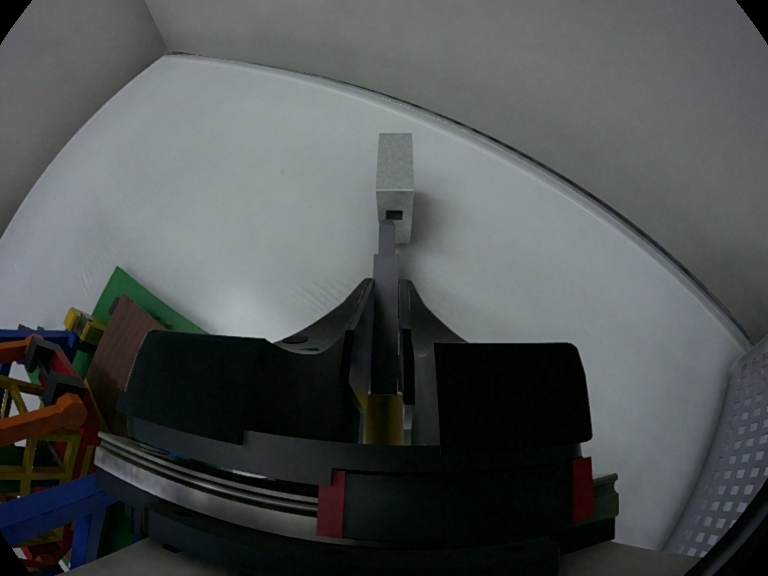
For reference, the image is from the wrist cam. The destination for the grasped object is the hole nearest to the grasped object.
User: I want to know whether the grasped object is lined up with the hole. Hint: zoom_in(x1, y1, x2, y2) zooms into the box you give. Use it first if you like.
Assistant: zoom_in(340, 200, 440, 300)
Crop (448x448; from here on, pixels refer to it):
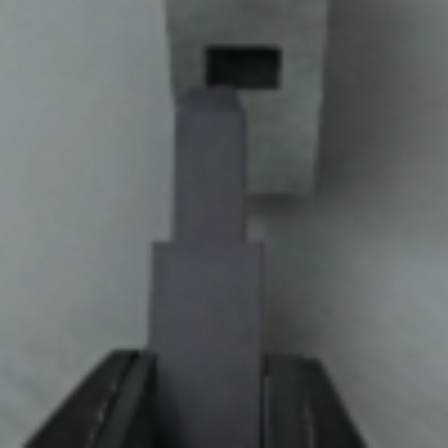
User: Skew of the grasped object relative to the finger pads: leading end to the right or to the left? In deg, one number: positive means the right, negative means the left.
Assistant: 0
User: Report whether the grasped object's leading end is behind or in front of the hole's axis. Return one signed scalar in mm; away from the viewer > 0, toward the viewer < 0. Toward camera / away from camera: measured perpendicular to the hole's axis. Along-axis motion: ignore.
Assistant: 3.0
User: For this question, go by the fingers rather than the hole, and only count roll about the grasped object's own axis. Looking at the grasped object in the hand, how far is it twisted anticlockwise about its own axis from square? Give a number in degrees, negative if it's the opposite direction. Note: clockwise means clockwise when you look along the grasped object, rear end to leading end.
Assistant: 1
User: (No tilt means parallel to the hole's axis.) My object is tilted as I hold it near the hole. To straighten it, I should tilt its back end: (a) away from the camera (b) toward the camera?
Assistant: b
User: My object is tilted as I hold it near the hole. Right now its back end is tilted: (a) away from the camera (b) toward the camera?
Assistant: a
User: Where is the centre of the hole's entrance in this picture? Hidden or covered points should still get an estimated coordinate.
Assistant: [242, 68]
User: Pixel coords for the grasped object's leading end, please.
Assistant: [212, 95]
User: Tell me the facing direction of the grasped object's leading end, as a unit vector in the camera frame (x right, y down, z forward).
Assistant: [0.02, -0.97, 0.24]
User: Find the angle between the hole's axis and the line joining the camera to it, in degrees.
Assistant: 55
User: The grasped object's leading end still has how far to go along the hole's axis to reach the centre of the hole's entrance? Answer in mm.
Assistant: 1.8 mm
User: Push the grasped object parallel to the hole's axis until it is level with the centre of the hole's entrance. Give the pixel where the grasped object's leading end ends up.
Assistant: [212, 82]
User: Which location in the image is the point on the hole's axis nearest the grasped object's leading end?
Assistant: [242, 81]
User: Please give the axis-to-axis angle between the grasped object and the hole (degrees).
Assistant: 8
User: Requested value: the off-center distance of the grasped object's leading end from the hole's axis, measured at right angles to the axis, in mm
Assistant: 4.5
